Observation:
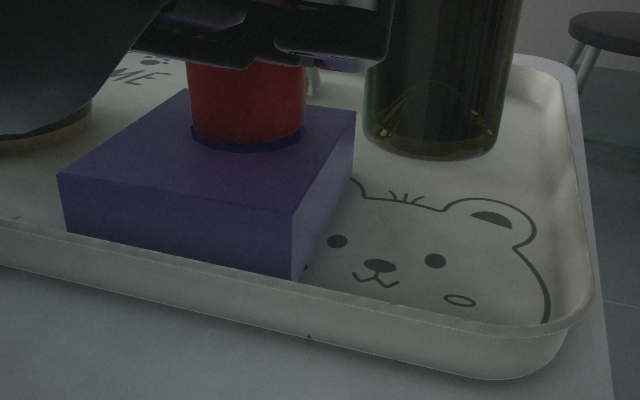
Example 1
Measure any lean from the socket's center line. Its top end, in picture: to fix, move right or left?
right

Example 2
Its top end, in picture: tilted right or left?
left

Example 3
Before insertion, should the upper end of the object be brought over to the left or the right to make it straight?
right

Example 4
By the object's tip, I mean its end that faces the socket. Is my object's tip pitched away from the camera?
Yes.

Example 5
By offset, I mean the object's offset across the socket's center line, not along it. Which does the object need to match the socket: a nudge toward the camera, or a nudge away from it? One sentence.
It needs a nudge toward the camera.
